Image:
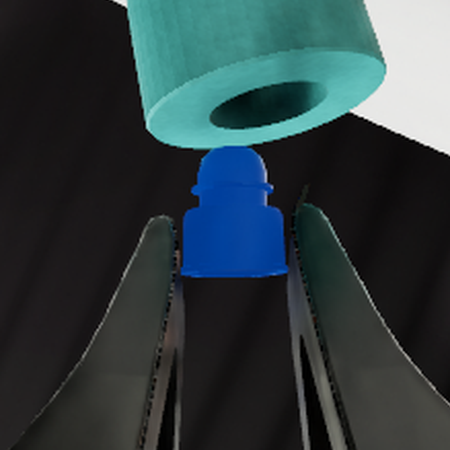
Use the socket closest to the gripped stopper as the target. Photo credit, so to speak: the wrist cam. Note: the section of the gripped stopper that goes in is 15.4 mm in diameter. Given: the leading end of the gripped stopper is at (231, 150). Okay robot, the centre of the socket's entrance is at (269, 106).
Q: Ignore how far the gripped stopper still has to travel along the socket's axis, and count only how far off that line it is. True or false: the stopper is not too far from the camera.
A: False
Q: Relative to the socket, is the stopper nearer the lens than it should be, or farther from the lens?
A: Farther
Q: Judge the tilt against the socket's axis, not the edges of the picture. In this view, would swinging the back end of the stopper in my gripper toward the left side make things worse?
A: Yes
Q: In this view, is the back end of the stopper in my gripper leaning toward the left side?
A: Yes
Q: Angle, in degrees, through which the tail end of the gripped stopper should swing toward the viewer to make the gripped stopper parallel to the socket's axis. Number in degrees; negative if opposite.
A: 0.7
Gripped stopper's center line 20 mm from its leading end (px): (234, 273)
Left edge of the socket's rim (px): (209, 120)
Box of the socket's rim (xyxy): [209, 80, 328, 129]
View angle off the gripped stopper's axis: 75.5°
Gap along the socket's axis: 0.5 cm
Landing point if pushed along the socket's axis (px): (225, 121)
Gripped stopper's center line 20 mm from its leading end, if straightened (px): (259, 270)
